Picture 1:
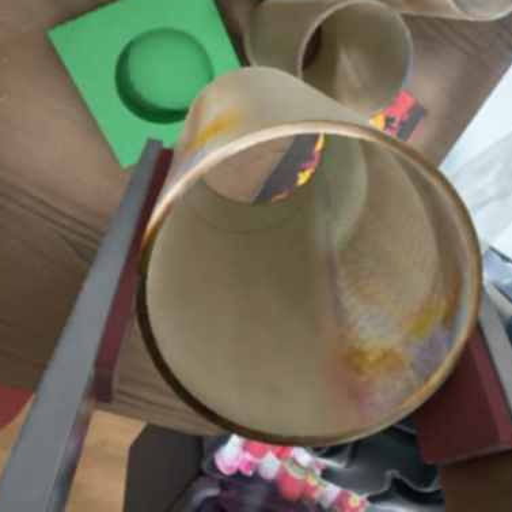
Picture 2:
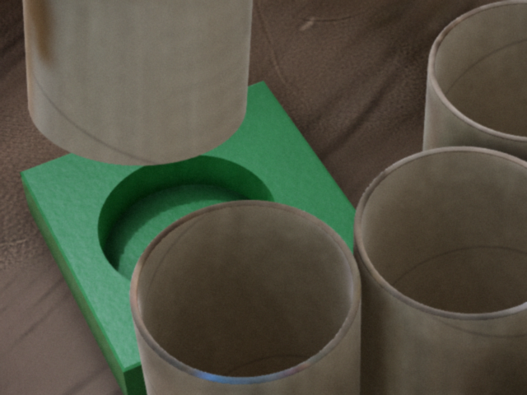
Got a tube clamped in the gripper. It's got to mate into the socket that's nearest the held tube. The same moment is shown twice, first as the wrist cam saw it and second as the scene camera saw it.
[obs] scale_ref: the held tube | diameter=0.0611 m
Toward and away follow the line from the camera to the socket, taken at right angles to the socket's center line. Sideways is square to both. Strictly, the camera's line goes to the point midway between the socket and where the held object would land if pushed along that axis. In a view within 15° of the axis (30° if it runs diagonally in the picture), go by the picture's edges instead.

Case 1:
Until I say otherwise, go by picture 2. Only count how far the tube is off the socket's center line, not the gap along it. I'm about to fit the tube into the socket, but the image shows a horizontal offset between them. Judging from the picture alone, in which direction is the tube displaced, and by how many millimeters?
Left, 10.1 mm.
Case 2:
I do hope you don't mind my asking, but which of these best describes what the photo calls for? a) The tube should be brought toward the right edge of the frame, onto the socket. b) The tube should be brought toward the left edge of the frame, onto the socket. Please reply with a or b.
a
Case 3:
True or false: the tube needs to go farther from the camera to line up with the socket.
True
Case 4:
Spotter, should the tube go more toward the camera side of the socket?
No
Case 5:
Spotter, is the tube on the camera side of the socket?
Yes
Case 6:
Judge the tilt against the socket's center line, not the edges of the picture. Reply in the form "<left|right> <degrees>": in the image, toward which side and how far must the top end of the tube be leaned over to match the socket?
left 7
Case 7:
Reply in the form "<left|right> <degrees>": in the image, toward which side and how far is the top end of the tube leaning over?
right 7
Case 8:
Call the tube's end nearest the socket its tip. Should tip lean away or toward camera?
away
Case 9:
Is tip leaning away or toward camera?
toward
